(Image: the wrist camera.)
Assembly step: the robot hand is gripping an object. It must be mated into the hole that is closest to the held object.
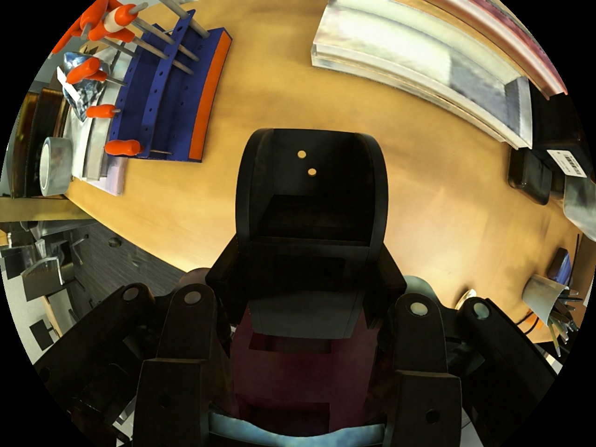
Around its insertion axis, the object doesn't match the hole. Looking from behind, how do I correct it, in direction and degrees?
Clockwise by 2°

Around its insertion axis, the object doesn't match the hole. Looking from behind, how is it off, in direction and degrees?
Counter-clockwise by 2°

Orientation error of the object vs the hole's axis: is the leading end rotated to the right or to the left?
left

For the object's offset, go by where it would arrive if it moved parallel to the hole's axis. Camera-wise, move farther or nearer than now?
Farther

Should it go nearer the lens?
No

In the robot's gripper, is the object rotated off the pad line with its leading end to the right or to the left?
left

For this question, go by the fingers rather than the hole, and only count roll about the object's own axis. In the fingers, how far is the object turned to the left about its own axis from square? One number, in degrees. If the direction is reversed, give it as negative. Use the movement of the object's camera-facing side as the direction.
-1

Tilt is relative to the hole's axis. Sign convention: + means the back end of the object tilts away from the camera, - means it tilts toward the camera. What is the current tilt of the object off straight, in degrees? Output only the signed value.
-2
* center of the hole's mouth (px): (293, 320)
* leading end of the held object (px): (304, 302)
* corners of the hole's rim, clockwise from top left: (265, 292), (331, 292), (331, 353), (248, 349)
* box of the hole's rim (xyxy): [248, 292, 331, 353]
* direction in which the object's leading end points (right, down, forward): [-0.03, 0.89, 0.46]
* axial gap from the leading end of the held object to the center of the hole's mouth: 21 mm
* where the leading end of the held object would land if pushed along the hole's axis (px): (307, 324)
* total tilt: 8°
